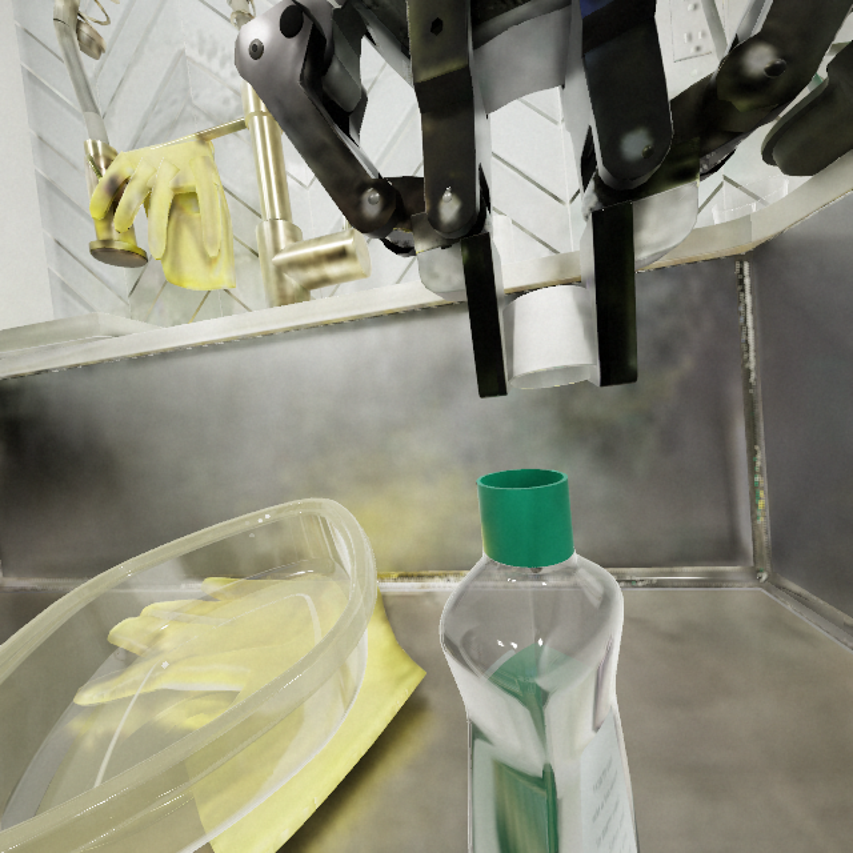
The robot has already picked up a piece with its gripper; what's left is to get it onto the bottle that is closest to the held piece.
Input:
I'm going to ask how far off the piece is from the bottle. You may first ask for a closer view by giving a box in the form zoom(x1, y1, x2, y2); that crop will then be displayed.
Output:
zoom(430, 240, 700, 510)
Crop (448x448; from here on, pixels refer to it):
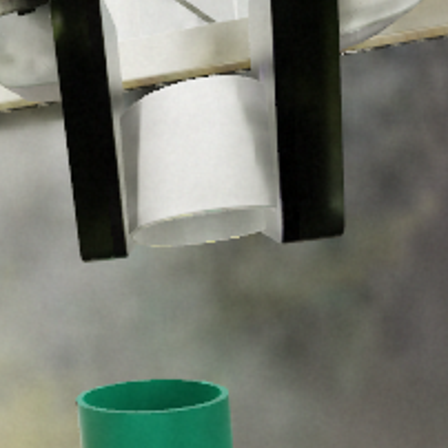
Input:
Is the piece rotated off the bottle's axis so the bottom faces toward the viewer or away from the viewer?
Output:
toward
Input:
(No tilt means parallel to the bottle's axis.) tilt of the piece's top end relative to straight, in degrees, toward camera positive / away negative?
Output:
-10°
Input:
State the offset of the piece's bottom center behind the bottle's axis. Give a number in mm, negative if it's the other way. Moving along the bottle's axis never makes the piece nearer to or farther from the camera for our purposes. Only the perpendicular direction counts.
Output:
12
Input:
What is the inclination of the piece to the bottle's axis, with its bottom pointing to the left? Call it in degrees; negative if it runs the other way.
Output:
-1
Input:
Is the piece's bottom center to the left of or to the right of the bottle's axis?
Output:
right
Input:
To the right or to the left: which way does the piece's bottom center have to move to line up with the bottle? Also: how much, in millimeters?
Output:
10 mm left
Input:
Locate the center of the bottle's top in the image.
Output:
[149, 394]
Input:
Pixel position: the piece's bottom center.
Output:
[204, 229]
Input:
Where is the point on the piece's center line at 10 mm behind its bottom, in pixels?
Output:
[196, 165]
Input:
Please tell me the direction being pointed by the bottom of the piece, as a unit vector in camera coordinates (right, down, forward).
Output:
[0.07, 0.99, -0.11]
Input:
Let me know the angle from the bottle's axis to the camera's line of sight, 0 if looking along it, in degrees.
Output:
77
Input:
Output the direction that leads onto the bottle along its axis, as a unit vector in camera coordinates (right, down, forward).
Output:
[0.11, 0.99, 0.05]
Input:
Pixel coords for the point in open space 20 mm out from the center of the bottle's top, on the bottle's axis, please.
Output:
[135, 249]
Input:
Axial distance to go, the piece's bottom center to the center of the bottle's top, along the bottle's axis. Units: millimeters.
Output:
22 mm
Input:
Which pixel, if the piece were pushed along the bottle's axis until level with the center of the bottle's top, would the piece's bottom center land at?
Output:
[217, 373]
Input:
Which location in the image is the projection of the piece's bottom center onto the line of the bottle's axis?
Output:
[134, 233]
